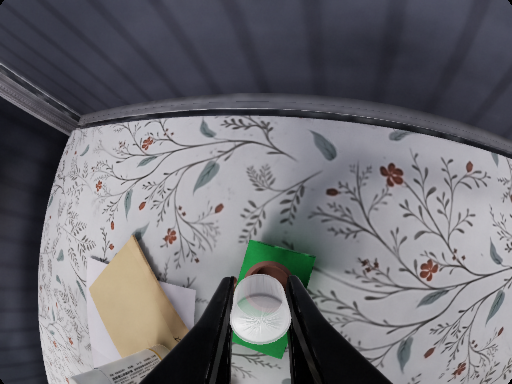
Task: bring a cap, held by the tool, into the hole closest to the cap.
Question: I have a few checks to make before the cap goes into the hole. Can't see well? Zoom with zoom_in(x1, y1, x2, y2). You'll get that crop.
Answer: zoom_in(210, 230, 320, 340)
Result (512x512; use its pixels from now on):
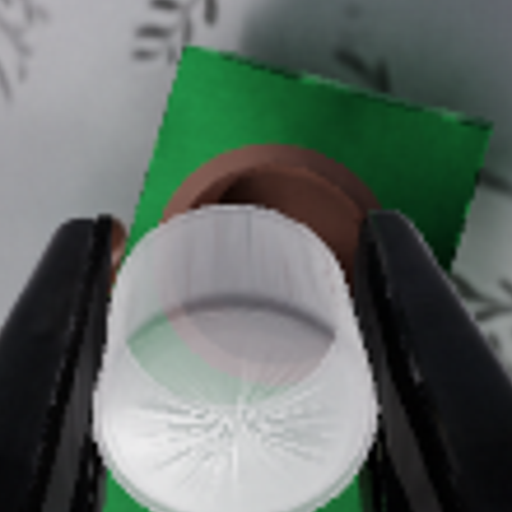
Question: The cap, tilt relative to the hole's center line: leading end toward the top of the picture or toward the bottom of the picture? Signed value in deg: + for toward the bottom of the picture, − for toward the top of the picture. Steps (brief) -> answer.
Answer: Leading end at (230, 312)
20 mm back along its center line: (234, 399)
If it were straight, that would be at (173, 354)
The difference has a component of 43.3 px toward the bottom of the picture
At about 10.01 px/mm, that's 43.3 / 10.01 = 4.3 mm
Its rear end leans asin(4.3 / 20) = 12° that way, so its leading end points toward the top of the picture
Answer: -12
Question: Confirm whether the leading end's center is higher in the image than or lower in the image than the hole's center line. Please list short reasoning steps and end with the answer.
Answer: Leading end at (230, 312), hole at (272, 266)
Gap along the axis ≈ 19.3 mm
Pushed straight in, it lands at (269, 282)
Its miss has a component of 16.4 px toward the bottom of the picture
Scale that way ≈ 7.47 px/mm
Offset = 16.4 / 7.47 = 2.2 mm
Answer: Lower
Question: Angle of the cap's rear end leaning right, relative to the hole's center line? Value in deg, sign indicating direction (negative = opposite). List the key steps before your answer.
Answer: Leading end at (230, 312)
20 mm back along its center line: (234, 399)
If it were straight, that would be at (173, 354)
The difference has a component of 57.7 px right
At about 10.51 px/mm, that's 57.7 / 10.51 = 5.5 mm
Its rear end leans asin(5.5 / 20) = 16° that way, so its leading end points left
Answer: +16
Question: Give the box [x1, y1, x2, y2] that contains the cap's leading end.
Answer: [112, 204, 347, 411]
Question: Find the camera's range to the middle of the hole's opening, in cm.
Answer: 13.4 cm
